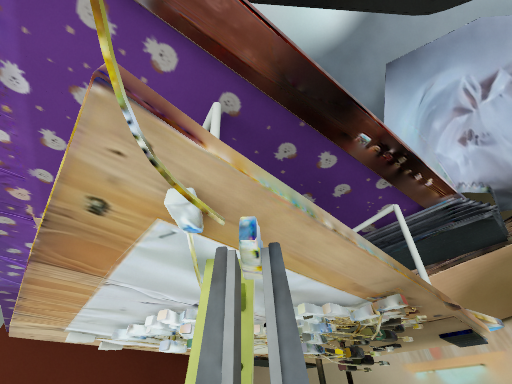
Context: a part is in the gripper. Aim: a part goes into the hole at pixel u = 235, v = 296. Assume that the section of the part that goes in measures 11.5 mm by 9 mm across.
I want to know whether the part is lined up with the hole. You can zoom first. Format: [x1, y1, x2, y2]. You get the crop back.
[180, 210, 340, 370]
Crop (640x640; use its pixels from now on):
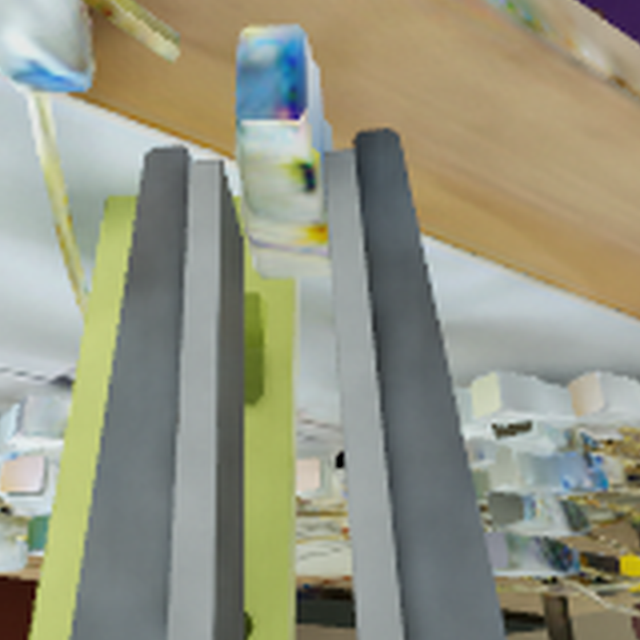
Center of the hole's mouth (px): (220, 347)
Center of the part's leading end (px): (296, 228)
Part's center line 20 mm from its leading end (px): (281, 134)
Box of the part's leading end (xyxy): [254, 178, 339, 281]
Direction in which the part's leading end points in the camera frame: [0.07, 0.68, 0.73]
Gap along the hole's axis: 44.2 mm
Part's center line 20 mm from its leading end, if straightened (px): (293, 132)
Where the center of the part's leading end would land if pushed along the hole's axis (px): (301, 364)
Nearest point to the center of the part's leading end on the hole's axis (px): (190, 207)
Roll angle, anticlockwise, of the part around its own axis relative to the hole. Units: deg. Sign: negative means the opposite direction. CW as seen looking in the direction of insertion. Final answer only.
1
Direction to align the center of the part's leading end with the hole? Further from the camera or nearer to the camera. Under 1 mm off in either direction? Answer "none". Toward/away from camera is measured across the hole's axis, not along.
Further
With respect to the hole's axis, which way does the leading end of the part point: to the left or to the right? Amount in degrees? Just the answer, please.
Right, 3°
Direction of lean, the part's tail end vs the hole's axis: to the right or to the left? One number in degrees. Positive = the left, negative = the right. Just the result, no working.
3
